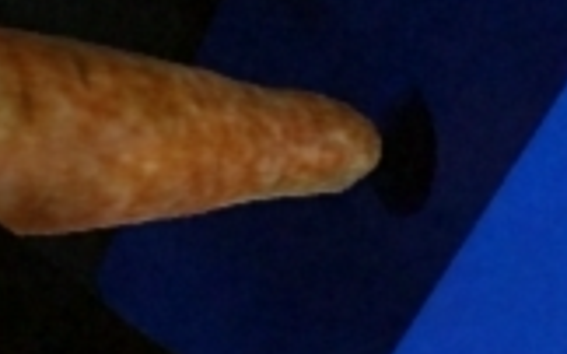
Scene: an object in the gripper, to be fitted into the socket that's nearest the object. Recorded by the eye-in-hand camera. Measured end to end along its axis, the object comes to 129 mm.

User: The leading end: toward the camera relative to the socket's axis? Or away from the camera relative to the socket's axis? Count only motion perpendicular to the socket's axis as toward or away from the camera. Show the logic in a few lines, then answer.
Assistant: Leading end at (377, 145), socket at (399, 146)
Gap along the axis ≈ 1.4 mm
Pushed straight in, it lands at (390, 145)
Its miss has a component of 8.7 px away from the camera
Scale that way ≈ 5.14 px/mm
Offset = 8.7 / 5.14 = 1.7 mm
So: Away
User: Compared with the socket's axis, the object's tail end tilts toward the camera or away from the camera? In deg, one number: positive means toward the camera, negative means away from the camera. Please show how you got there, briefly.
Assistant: If it were straight, the object would be seen about 62° from end-on
It's seen about 56° from end-on
Its tail end leans 62 - 56 = 6° toward the camera, so its leading end points away from the camera
So: 6
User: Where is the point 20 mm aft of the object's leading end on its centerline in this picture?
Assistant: (194, 141)
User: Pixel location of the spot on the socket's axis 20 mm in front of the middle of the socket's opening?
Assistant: (206, 143)
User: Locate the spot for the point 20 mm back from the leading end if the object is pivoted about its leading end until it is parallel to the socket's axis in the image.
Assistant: (184, 142)
